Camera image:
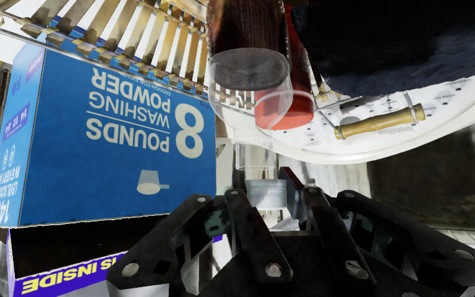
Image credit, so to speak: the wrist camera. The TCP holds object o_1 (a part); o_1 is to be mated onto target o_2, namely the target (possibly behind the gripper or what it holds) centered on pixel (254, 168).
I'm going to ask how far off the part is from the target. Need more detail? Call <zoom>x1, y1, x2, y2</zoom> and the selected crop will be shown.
<zoom>220, 140, 320, 240</zoom>
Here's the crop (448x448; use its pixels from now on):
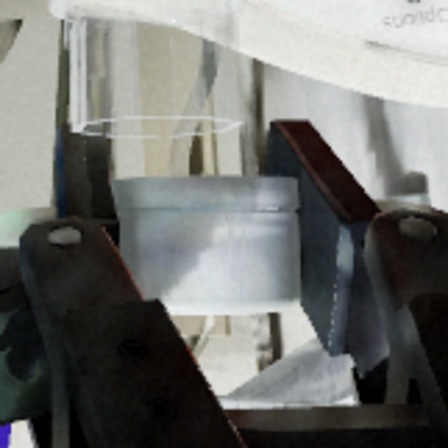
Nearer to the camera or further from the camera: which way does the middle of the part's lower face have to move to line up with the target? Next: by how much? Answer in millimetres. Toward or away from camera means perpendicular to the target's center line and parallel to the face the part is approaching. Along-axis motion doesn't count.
Can't tell exactly from this view: somewhere between 12 mm nearer and 2 mm further. A closer look or another angle would help.
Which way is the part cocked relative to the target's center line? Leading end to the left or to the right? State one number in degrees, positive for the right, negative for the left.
1
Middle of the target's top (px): [154, 127]
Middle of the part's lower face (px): [197, 181]
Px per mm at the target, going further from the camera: 0.8
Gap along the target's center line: 8 mm
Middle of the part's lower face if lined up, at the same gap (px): [156, 178]
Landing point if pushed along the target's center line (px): [194, 132]
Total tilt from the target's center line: 1°
